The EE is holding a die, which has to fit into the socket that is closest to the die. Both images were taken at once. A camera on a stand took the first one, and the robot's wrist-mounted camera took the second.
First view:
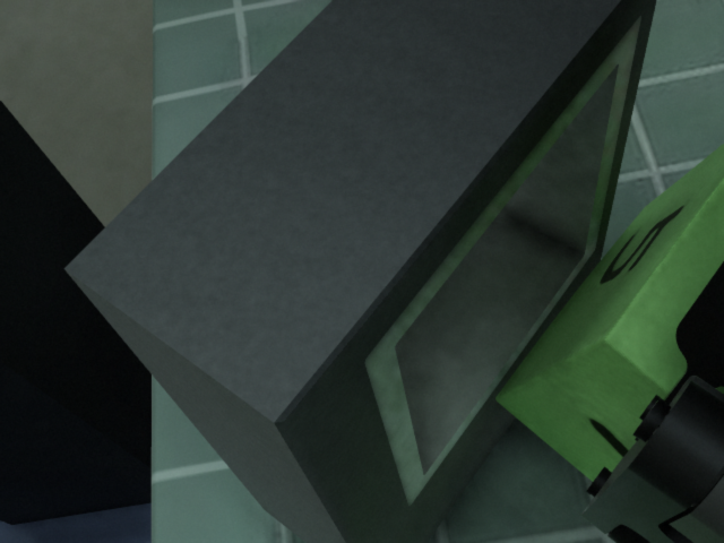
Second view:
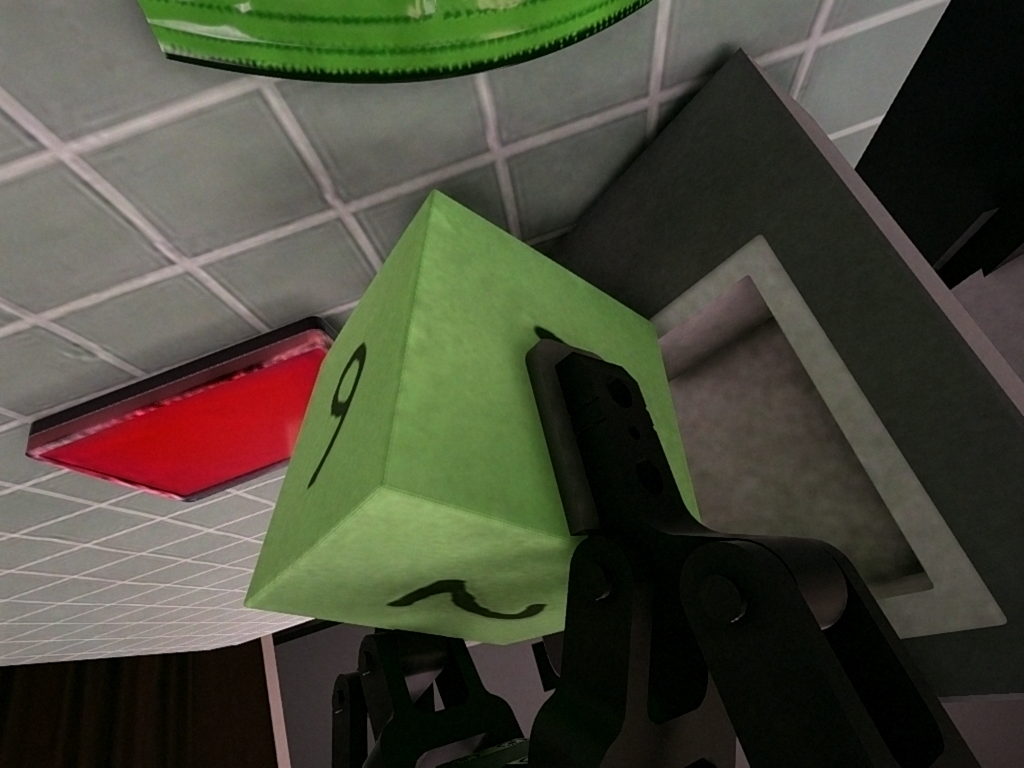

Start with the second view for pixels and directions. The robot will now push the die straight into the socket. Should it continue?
Not yet. Swing the die's rear end 19° toward the bottom of the picture and 4° toward the viewer, pivoting on its leading end. Move the die 1.4 mm toward the top of the picture and 25.3 mm toward the viewer. Then slide it straight in.
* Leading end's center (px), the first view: (626, 254)
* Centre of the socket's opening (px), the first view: (511, 290)
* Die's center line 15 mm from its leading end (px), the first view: (679, 297)
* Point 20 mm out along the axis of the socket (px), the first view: (593, 336)
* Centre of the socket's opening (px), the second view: (689, 472)
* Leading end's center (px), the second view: (581, 486)
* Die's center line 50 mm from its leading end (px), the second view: (425, 429)
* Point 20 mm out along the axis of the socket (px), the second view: (642, 475)
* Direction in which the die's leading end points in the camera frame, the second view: [0.81, 0.37, 0.46]
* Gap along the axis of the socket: 14.7 mm
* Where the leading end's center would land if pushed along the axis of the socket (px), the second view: (616, 483)
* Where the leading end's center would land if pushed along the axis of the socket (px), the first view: (569, 225)
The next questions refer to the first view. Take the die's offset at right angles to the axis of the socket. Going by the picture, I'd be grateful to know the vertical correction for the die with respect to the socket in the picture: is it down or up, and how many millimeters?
Down, 18.9 mm
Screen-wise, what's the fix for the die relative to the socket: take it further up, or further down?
Take it further down on the screen.
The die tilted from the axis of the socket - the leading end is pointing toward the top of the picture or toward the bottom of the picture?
Up
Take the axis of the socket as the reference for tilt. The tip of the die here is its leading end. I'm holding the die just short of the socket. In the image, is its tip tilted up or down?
Up
